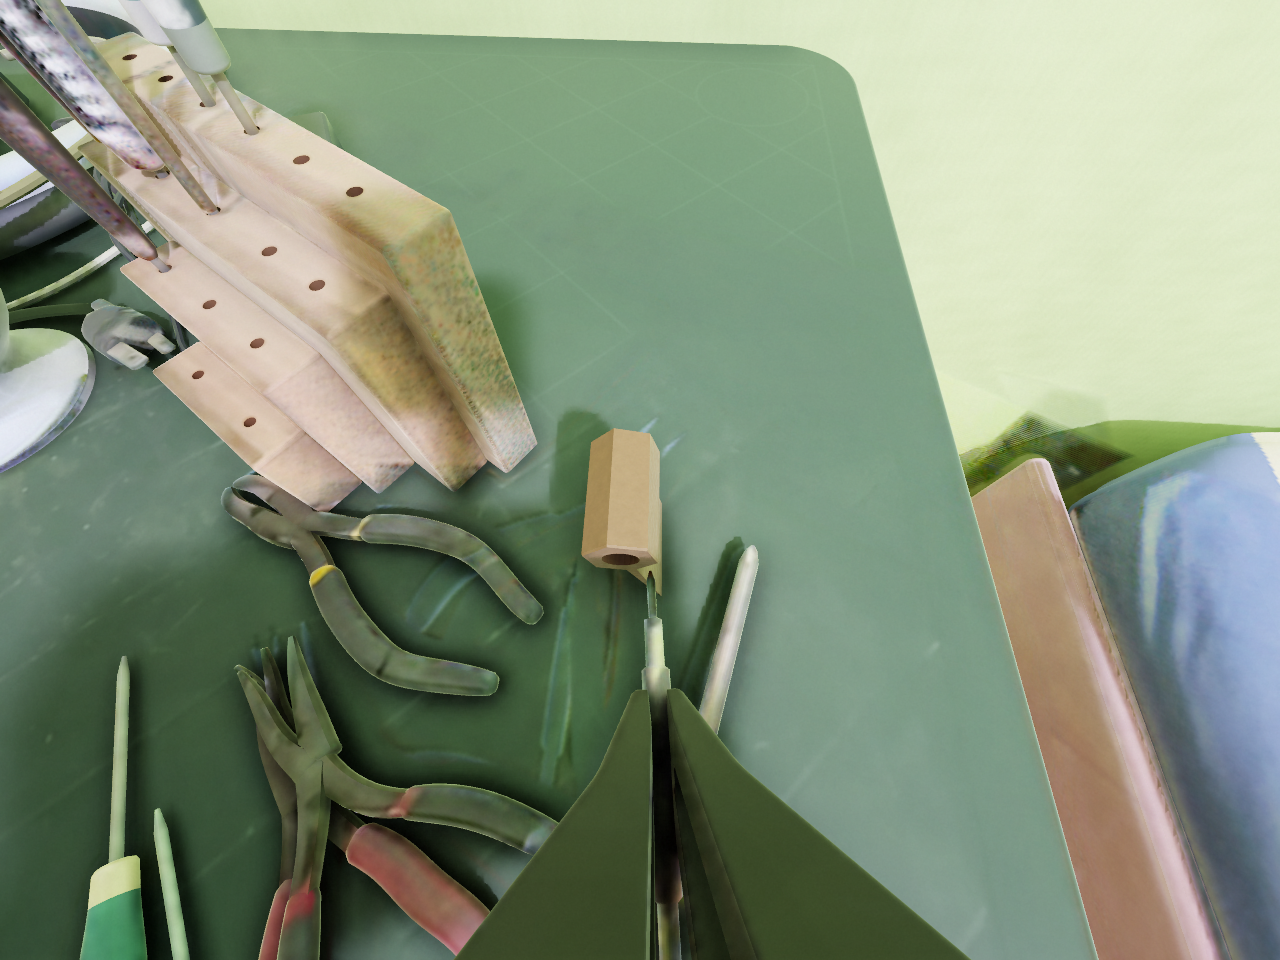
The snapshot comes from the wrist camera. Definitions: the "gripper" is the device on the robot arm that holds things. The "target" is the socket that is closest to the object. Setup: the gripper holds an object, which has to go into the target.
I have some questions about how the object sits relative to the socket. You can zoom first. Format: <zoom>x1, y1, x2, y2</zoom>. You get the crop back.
<zoom>530, 530, 710, 710</zoom>
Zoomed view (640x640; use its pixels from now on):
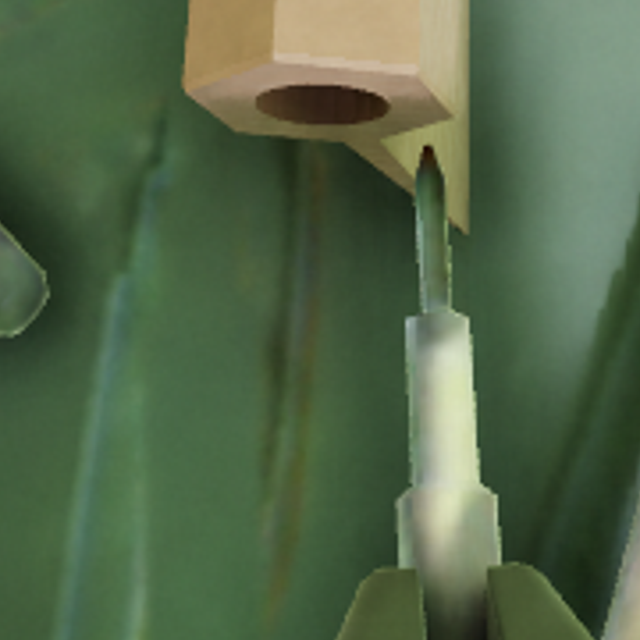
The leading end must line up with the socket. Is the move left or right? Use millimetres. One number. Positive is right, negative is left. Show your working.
Leading end at (428,145), socket at (322,105)
Gap along the axis ≈ 0.4 mm
Pushed straight in, it lands at (428,140)
Its miss has a component of 107.2 px right
Scale that way ≈ 14.6 px/mm
Offset = 107.2 / 14.6 = 7.3 mm
So: -7.3
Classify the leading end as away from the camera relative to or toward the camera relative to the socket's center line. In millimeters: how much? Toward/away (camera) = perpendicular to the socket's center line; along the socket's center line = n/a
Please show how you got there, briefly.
Leading end at (428,145), socket at (322,105)
Gap along the axis ≈ 0.4 mm
Pushed straight in, it lands at (428,140)
Its miss has a component of 31.7 px away from the camera
Scale that way ≈ 4.3 px/mm
Offset = 31.7 / 4.3 = 7.4 mm
So: 7.4 mm away
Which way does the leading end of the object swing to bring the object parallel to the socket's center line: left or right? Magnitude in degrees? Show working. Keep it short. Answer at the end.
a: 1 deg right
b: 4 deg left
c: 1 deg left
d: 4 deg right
Leading end at (428,145)
30 mm back along its center line: (452,617)
If it were straight, that would be at (420,618)
The difference has a component of 31.3 px right
At about 16.15 px/mm, that's 31.3 / 16.15 = 1.9 mm
Its rear end leans asin(1.9 / 30) = 4° that way, so its leading end points left
So: d
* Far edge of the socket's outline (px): (323,125)
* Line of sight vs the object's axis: 72 deg
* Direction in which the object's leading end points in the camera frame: [-0.04, -0.88, 0.48]
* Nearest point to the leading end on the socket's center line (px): (321,111)
